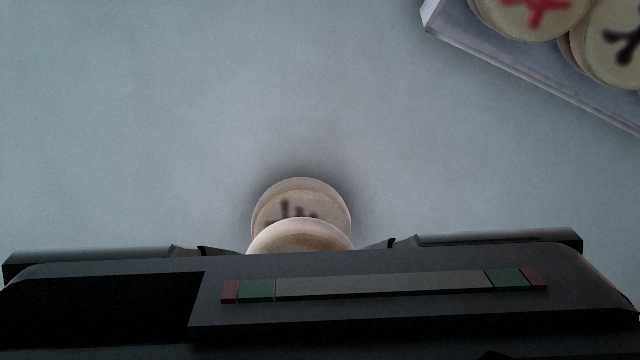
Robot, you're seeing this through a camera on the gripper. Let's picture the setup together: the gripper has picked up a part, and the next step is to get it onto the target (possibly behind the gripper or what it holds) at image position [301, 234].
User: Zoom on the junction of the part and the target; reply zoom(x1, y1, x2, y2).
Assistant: zoom(130, 60, 420, 350)
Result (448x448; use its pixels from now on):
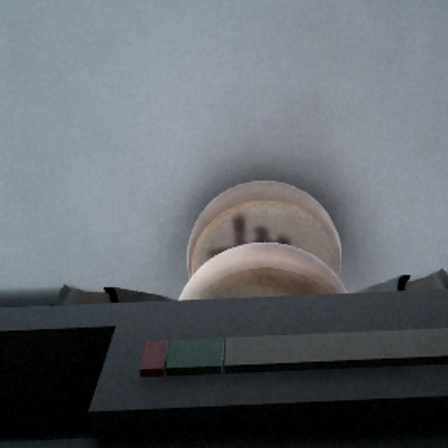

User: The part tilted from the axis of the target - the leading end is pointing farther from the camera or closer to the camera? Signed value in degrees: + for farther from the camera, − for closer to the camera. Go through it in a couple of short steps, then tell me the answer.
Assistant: Leading end at (264, 320)
10 mm back along its center line: (265, 352)
If it were straight, that would be at (265, 353)
The difference has a component of 1.6 px closer to the camera
At about 6.37 px/mm, that's 1.6 / 6.37 = 0.3 mm
Its rear end leans asin(0.3 / 10) = 2° that way, so its leading end points farther from the camera
Final answer: 2

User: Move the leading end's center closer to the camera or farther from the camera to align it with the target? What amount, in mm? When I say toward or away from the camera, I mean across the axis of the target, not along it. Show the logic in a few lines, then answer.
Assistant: Leading end at (264, 320), target at (264, 270)
Gap along the axis ≈ 26.4 mm
Pushed straight on, it lands at (261, 249)
Its miss has a component of 21.1 px closer to the camera
Scale that way ≈ 5.41 px/mm
Offset = 21.1 / 5.41 = 3.9 mm
Final answer: farther, 3.9 mm
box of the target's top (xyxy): [188, 200, 340, 337]
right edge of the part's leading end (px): (352, 317)
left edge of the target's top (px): (188, 273)
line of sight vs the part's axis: 26°
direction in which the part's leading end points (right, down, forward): [-0.03, -0.33, 0.94]
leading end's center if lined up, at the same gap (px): (268, 344)
